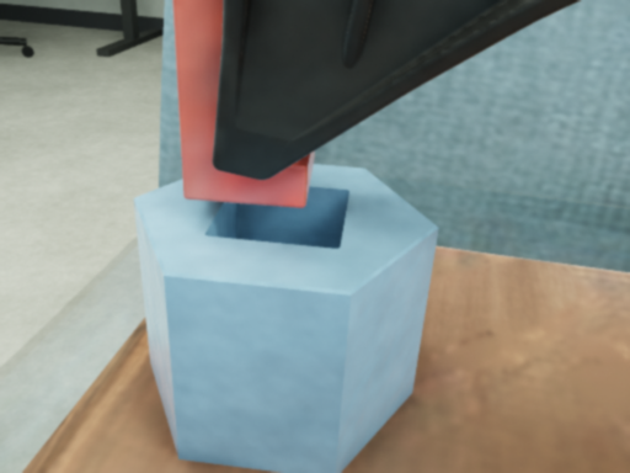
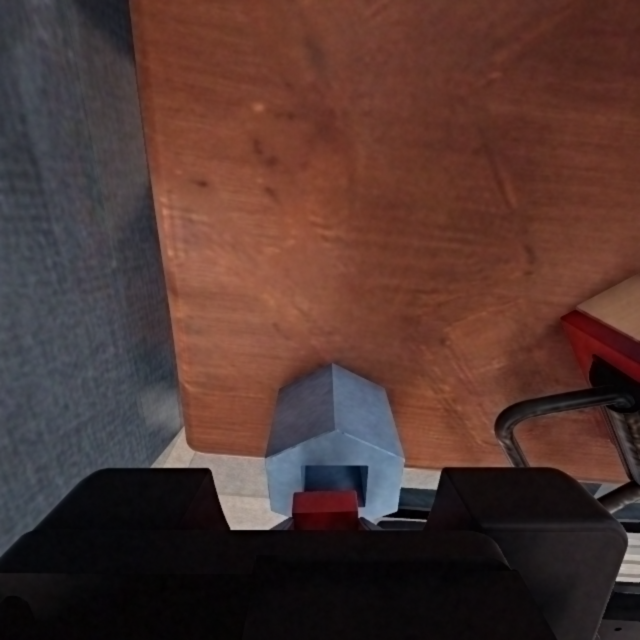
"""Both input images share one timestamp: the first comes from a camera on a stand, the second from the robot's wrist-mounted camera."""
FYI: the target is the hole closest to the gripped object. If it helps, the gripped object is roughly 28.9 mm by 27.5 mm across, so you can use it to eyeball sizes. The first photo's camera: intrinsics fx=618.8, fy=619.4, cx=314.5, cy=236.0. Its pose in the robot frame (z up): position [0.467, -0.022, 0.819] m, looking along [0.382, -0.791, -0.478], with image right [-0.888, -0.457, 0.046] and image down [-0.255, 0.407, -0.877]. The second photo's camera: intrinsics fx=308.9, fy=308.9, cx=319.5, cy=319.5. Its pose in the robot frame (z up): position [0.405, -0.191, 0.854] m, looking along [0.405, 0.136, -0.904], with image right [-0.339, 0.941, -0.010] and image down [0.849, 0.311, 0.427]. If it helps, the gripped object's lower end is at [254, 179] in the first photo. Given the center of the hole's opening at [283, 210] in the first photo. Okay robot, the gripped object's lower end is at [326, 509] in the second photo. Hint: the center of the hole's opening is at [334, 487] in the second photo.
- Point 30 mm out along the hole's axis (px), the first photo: [286, 87]
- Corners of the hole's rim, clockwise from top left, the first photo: [236, 179], [349, 190], [339, 249], [204, 235]
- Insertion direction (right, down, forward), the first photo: [-0.05, 0.88, 0.48]
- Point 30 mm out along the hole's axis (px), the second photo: [336, 556]
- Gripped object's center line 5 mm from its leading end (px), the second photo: [326, 520]
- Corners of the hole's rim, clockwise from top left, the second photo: [300, 465], [368, 465], [365, 507], [302, 507]
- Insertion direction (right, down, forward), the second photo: [0.01, -0.43, 0.90]
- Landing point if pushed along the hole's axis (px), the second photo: [326, 498]
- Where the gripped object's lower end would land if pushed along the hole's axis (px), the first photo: [254, 201]
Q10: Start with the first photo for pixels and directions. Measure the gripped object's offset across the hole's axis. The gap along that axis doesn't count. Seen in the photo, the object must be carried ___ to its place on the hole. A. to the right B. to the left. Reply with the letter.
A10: A
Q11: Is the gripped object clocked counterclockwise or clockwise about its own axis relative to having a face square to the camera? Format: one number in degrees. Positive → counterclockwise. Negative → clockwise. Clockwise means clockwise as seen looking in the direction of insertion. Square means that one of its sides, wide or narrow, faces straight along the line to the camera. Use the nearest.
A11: -8.7
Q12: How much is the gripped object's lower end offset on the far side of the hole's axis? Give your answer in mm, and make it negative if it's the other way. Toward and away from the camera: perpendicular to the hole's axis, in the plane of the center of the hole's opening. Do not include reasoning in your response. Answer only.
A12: +5.3
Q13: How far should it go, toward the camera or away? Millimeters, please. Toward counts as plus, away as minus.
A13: +5.3 mm
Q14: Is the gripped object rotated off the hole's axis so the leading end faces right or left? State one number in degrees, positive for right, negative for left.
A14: -0.2
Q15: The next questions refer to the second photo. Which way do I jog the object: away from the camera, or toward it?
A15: toward
